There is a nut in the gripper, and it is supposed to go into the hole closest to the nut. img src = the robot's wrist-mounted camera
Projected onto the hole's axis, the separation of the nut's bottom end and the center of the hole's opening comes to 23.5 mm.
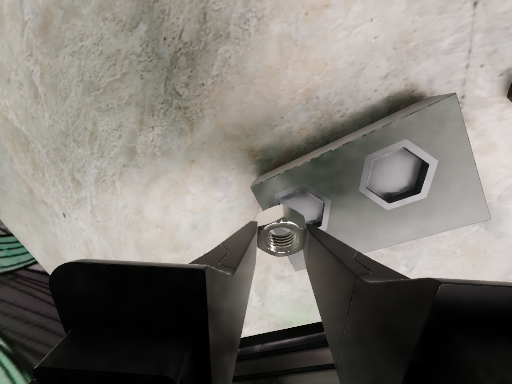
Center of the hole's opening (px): [300, 212]
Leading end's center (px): [280, 223]
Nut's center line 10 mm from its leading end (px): [280, 236]
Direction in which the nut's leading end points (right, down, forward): [0.05, -0.52, 0.85]
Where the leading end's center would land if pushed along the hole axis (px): [284, 206]
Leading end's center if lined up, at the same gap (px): [299, 231]
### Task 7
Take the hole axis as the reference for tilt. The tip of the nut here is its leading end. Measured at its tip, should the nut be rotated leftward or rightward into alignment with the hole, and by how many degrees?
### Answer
Rightward, 10.1°
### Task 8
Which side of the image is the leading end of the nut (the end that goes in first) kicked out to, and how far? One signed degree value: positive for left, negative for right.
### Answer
10.1°
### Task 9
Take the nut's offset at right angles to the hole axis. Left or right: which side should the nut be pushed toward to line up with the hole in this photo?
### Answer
right
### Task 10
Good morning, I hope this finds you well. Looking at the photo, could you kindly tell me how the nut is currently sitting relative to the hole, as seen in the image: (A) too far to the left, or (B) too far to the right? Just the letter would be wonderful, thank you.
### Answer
A
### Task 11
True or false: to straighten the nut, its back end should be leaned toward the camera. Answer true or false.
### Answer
true
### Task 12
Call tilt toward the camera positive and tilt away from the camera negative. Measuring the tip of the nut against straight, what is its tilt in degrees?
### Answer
+10.9°
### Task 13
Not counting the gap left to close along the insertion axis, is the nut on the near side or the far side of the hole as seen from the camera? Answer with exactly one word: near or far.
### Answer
near
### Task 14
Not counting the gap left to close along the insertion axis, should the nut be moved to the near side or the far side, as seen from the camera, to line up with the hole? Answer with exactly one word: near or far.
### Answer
far
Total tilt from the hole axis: 14.9 deg
